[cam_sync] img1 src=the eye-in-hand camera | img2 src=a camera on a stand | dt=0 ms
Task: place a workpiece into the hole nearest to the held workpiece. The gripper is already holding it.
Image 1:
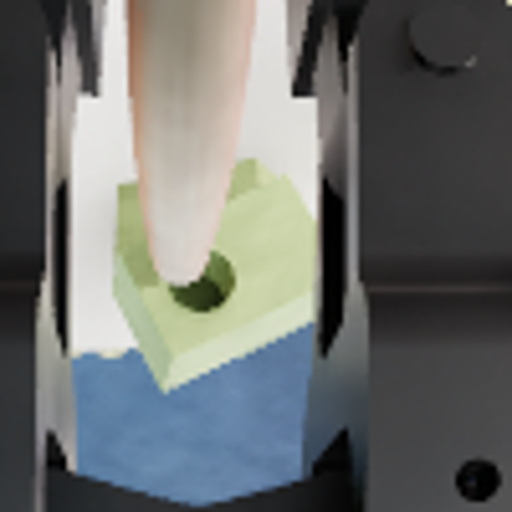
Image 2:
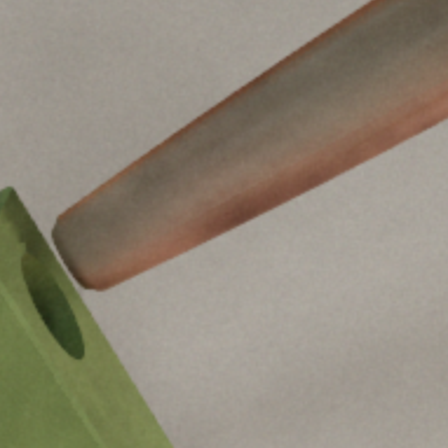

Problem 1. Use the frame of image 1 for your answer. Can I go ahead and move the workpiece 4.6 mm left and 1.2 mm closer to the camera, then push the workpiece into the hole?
Not yet. That move goes the wrong way. Swing the workpiece's back end 4° right, pivoting on its leading end. Shift the workpiece 4.6 mm right and 1.2 mm closer to the camera. Then push it straight in.
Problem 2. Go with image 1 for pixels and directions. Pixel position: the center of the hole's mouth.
[201, 280]
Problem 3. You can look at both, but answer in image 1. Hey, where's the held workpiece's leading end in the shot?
[179, 263]
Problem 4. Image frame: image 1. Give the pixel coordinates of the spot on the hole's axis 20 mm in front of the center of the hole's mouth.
[211, 247]
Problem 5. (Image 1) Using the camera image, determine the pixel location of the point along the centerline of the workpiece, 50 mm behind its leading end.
[184, 147]
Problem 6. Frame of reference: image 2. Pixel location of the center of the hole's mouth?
[53, 306]
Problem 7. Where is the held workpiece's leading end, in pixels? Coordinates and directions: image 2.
[69, 260]
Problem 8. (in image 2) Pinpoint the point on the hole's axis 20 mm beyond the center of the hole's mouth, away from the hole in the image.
[220, 217]
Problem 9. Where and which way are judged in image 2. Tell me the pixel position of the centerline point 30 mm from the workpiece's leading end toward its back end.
[316, 114]
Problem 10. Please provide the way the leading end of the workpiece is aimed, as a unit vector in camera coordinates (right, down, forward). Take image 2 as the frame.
[-0.86, 0.49, 0.16]
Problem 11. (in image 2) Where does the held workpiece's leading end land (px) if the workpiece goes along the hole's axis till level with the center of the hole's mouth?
[44, 273]
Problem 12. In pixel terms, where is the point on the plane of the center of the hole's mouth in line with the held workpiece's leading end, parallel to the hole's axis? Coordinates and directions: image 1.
[178, 267]
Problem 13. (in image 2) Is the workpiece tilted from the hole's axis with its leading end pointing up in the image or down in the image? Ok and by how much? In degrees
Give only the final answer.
down, 2°
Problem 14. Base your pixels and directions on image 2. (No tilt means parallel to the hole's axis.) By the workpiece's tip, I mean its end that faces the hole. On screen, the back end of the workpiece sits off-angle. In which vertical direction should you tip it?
Down
